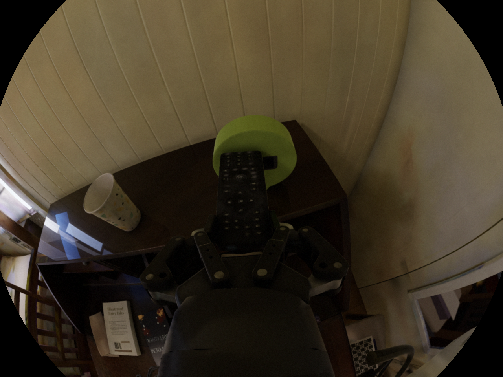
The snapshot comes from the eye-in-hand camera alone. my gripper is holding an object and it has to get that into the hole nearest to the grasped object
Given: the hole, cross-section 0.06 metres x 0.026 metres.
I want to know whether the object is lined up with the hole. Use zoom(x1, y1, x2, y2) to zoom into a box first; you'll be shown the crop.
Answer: zoom(170, 110, 340, 280)
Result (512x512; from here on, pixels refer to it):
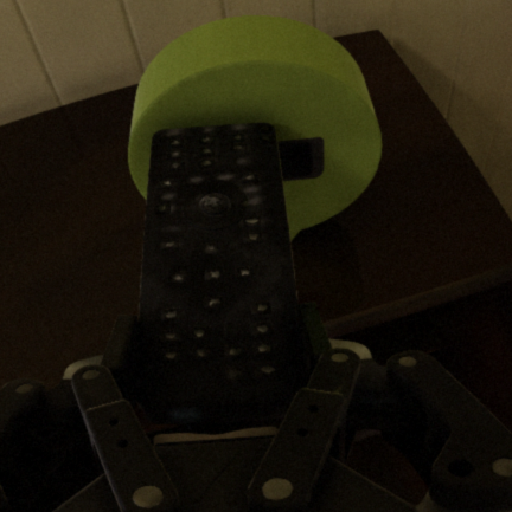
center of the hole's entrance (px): (256, 164)
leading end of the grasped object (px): (214, 141)
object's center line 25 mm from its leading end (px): (215, 178)
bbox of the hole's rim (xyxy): [194, 141, 313, 186]
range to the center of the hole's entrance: 28.6 cm
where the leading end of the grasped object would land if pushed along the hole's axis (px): (214, 135)
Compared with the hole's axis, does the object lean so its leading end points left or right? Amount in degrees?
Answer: 0°
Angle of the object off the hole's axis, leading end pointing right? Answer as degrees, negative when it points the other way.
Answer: 0
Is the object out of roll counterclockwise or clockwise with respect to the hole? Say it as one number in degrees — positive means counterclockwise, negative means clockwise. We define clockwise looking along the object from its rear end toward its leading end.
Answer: -4
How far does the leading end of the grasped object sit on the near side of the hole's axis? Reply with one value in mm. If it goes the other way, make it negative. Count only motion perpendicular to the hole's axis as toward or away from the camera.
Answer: 22.5
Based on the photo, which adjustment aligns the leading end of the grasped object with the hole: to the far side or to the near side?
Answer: far side
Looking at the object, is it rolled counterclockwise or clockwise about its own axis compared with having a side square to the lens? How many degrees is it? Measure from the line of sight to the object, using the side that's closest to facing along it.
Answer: 3° counterclockwise
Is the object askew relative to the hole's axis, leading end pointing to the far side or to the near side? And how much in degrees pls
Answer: 1° to the far side
